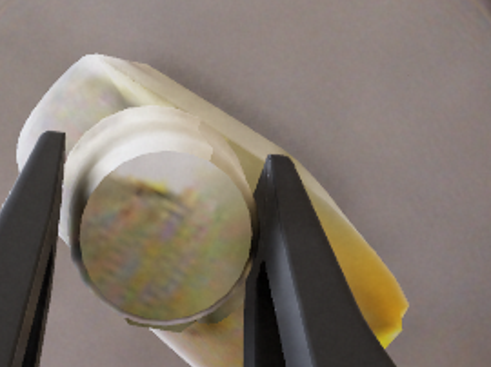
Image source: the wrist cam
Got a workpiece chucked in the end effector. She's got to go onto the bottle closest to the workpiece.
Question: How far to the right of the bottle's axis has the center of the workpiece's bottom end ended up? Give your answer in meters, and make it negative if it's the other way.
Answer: 0.000
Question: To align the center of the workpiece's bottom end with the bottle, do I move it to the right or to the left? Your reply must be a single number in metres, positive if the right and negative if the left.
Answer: 0.000
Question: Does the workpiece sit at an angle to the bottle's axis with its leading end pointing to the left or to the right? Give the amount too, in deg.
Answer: 10° left
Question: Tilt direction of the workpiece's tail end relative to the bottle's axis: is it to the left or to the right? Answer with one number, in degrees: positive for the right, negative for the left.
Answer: 10
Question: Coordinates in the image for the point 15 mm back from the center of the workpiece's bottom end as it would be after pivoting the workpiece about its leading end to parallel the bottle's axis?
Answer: x=141, y=211
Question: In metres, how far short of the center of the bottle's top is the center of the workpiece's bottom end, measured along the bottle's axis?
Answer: Can't tell exactly when looking along the axis: roughly 0.005 to 0.023 m. A look from the side would settle it.
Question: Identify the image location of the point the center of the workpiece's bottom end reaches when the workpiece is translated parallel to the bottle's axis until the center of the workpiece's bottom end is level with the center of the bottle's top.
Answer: x=162, y=185
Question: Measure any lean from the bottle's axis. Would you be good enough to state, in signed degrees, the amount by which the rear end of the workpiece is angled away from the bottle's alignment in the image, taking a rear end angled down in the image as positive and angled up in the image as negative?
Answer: +4°
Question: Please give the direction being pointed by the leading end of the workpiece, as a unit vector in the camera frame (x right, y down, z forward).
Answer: [-0.09, -0.15, 0.98]
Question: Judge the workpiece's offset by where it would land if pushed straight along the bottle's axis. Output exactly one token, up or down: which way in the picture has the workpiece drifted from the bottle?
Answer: up
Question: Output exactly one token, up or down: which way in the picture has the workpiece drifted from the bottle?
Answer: up
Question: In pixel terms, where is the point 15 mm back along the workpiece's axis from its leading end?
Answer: x=159, y=218
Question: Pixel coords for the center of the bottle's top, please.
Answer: x=163, y=267
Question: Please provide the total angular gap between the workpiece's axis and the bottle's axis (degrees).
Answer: 11
